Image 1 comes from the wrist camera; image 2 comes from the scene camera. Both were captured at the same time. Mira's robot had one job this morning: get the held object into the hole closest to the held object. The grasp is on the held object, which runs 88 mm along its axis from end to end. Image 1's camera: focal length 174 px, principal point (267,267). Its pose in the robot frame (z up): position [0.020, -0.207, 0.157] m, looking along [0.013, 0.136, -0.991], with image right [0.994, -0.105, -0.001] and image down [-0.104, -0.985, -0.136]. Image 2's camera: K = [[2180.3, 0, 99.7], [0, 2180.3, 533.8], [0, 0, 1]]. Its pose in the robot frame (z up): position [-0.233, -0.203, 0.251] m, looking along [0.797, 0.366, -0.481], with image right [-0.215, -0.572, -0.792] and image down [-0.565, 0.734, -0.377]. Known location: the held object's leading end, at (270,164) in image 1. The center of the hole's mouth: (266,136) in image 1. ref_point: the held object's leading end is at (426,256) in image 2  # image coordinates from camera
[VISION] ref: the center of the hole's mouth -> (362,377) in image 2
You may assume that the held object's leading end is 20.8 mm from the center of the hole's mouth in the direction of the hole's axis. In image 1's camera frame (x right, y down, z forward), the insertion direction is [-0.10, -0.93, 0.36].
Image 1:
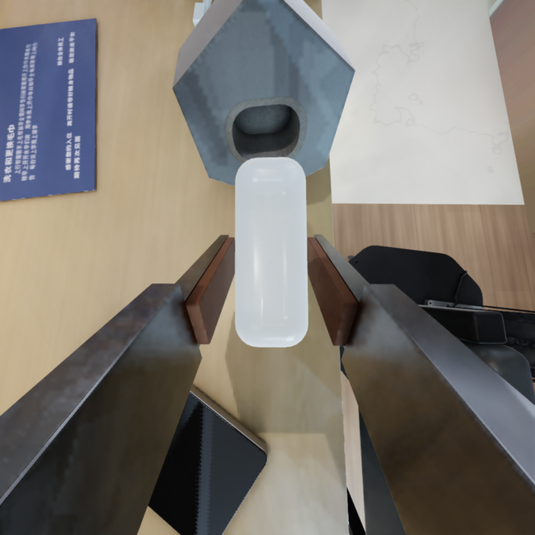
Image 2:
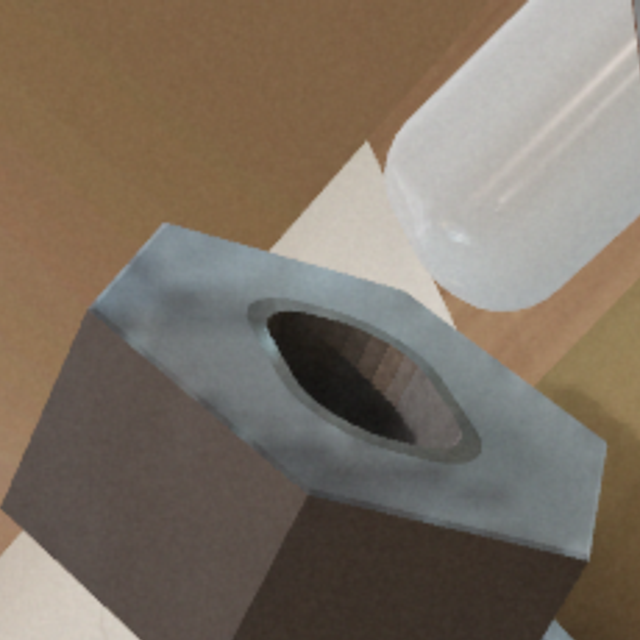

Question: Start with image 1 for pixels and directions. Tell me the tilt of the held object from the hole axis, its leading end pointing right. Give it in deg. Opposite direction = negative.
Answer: 8
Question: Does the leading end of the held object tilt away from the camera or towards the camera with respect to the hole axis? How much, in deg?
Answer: 18° towards
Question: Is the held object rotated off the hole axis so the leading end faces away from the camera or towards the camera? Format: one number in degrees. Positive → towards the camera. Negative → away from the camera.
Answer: 18
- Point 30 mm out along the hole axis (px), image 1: (272,177)
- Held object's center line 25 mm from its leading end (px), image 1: (270,213)
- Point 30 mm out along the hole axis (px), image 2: (454,200)
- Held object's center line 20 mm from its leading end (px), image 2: (530,158)
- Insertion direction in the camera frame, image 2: [-0.38, 0.80, 0.47]
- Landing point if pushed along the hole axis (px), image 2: (363,378)
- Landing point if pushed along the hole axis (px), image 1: (266,136)
